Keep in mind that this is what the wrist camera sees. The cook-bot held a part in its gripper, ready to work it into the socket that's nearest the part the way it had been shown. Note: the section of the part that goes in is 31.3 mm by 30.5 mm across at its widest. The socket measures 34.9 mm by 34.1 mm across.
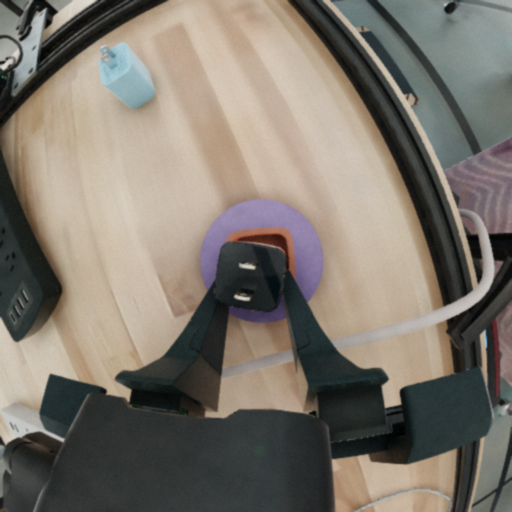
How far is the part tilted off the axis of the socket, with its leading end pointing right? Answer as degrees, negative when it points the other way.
0
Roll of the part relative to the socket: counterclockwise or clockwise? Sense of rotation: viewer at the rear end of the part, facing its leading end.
Clockwise
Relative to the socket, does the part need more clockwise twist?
No.
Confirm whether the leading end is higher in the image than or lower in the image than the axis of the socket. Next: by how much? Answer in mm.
Lower, 4.0 mm
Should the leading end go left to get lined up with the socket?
No
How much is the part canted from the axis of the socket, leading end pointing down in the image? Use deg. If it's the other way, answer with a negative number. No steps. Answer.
-1
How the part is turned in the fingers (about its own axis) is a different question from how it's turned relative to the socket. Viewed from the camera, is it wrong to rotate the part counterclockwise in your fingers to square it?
No
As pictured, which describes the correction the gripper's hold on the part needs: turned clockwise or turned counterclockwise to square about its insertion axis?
It needs to be turned counterclockwise.
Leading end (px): [257, 268]
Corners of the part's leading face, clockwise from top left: [235, 239], [287, 247], [278, 298], [228, 288]
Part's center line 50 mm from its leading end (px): [245, 280]
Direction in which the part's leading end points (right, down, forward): [0.10, -0.05, 0.99]
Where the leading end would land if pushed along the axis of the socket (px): [257, 268]
